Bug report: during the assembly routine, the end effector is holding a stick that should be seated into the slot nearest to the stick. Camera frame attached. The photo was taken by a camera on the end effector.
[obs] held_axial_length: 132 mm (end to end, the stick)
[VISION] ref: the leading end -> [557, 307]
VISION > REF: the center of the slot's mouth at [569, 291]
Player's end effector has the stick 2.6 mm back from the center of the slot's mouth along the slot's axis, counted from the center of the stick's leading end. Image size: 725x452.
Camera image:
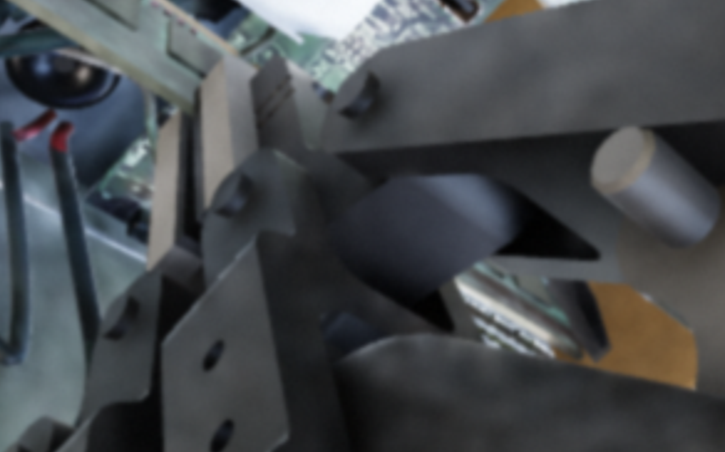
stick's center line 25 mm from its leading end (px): [464, 245]
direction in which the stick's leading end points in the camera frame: [0.65, 0.49, 0.57]

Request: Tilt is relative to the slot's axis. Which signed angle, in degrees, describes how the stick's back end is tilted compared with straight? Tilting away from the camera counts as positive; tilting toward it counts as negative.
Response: +1.8°

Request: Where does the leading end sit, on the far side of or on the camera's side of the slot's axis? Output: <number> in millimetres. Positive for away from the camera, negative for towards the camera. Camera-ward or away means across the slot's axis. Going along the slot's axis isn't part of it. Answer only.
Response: -2.7

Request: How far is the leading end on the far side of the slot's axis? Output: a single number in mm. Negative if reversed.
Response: -2.7
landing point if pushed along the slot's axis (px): [566, 312]
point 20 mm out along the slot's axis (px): [500, 244]
